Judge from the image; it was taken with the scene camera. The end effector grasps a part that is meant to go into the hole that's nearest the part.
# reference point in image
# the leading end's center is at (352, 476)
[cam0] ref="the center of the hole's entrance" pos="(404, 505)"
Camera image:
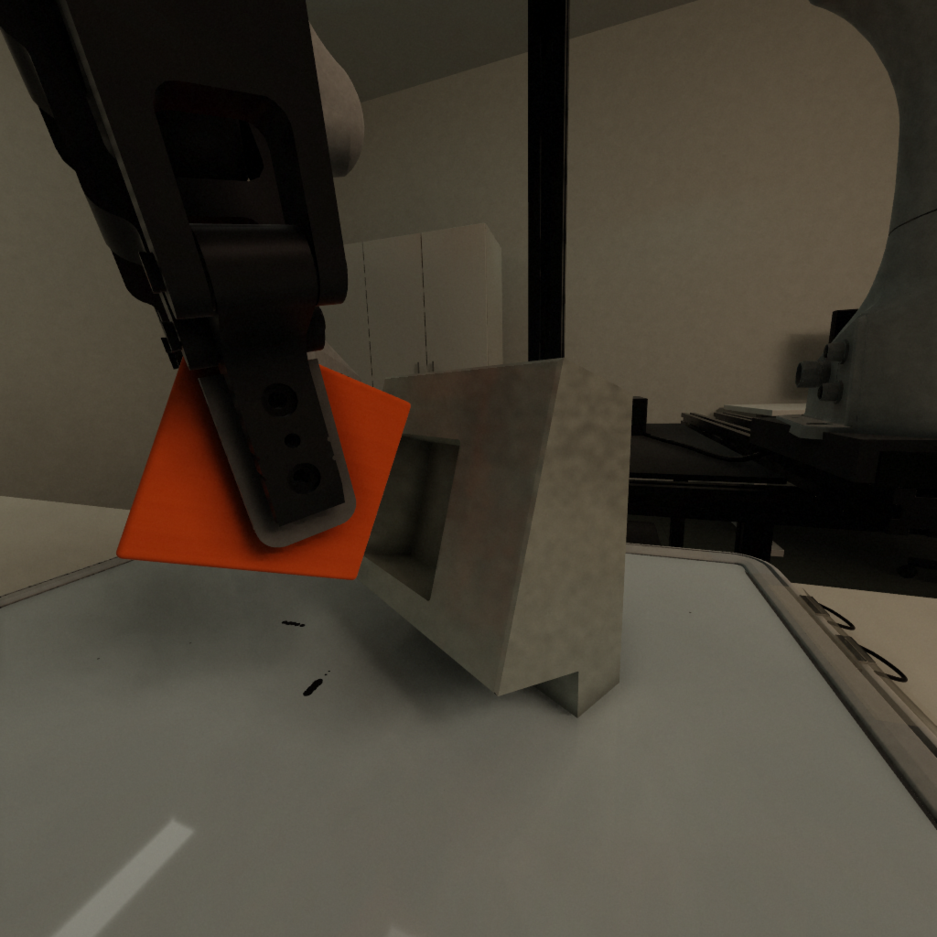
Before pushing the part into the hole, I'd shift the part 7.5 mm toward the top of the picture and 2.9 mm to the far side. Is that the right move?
No. That move goes the wrong way. Tilt the part's tail end 6.7° toward the bottom of the picture, pivoting on its leading end. Roll it 2.0° counterclockwise, as seen from its tail end. Shift the part 7.5 mm toward the bottom of the picture and 2.9 mm to the far side. Then push it straight in.
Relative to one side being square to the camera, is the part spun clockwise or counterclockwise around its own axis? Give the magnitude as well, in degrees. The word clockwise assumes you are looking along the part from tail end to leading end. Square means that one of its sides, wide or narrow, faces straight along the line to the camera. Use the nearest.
Clockwise, 4.1°
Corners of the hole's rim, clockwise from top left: (384, 431), (460, 439), (429, 602), (361, 554)
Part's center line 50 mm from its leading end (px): (160, 425)
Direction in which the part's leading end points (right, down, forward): [0.75, 0.26, 0.61]
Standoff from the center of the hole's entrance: 21.9 mm
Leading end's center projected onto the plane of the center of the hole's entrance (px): (411, 484)
